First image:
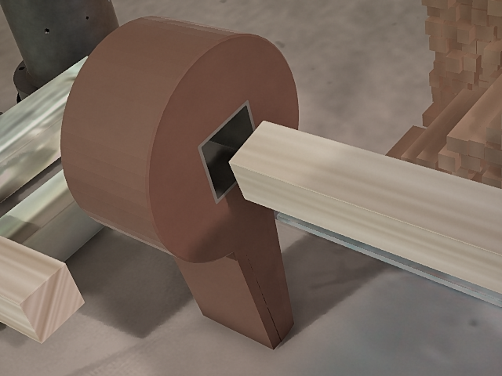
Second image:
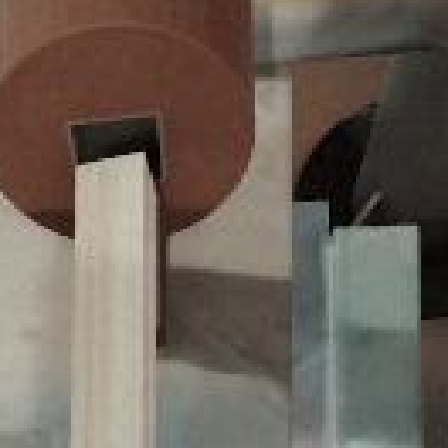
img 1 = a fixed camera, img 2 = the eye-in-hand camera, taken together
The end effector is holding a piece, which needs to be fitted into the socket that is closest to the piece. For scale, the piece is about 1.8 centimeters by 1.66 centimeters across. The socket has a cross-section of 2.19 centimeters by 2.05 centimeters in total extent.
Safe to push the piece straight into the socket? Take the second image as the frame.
Not yet. Turn the piece 7° clockwise, as seen from its rear end. Then slide it straight in.
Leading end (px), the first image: (253, 159)
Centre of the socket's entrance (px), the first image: (232, 152)
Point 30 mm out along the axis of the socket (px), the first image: (314, 178)
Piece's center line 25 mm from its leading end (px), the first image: (323, 183)
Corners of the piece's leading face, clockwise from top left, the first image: (263, 119), (277, 158), (244, 199), (227, 161)
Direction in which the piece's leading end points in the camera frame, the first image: [-0.78, -0.28, 0.56]
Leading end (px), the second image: (117, 182)
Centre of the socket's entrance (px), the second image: (117, 152)
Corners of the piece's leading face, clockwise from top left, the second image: (75, 164), (144, 150), (157, 198), (93, 210)
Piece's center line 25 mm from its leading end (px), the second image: (116, 269)
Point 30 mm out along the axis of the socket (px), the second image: (117, 256)
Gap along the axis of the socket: 8 mm
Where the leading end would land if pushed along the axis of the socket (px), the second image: (118, 153)
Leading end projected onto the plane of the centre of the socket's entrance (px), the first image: (232, 153)
